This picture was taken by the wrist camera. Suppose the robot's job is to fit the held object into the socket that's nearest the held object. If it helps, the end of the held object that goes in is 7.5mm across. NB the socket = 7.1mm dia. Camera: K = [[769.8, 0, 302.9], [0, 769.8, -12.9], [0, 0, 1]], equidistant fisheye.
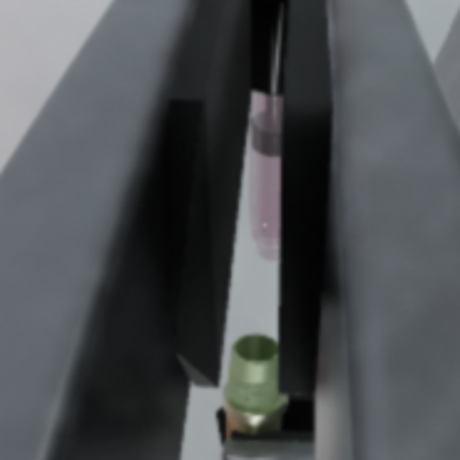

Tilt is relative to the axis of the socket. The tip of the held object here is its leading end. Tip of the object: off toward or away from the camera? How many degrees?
Away, 11°

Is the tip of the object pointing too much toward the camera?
No

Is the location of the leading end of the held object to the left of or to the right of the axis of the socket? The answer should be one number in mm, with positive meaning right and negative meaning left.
+2.2

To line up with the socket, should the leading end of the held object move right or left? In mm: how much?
Left, 2.2 mm
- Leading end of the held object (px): (273, 248)
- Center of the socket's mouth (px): (256, 348)
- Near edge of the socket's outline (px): (255, 361)
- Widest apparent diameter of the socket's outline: 44 px
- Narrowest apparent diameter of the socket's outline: 26 px
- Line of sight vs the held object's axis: 47°
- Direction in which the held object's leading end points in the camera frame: [-0.03, 0.92, 0.40]
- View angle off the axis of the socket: 51°
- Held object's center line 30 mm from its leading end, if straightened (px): (282, 59)
